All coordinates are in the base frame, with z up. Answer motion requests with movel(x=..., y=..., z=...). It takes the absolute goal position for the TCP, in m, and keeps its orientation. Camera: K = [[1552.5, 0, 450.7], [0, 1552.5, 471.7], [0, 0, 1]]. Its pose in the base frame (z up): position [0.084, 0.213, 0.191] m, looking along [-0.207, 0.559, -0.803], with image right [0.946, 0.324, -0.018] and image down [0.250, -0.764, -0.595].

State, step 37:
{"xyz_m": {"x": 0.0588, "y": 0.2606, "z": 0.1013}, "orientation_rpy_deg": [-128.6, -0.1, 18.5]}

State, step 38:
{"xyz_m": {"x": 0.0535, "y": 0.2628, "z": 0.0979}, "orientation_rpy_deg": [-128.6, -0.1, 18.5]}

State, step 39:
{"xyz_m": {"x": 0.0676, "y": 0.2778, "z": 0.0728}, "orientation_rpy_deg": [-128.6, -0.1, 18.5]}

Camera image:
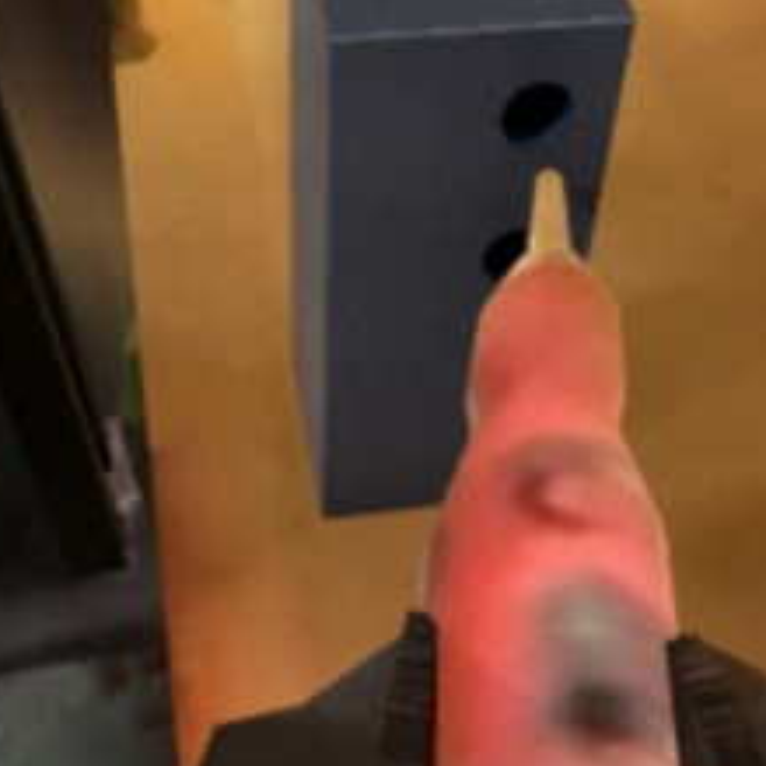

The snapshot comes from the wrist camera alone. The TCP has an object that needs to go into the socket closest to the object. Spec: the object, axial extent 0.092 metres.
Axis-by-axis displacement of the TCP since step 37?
{"x": 0.0088, "y": 0.0172, "z": -0.0285}
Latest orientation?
[-128.6, -0.1, 18.5]
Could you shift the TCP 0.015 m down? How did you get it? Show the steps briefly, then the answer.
Now at {"x": 0.0676, "y": 0.2778, "z": 0.0728}
Move by {"x": 0.0000, "y": 0.0000, "z": -0.0150}
x: 0.0676 + 0.0000 = 0.0676
y: 0.2778 + 0.0000 = 0.2778
z: 0.0728 - 0.0150 = 0.0578
Answer: movel(x=0.0676, y=0.2778, z=0.0578)
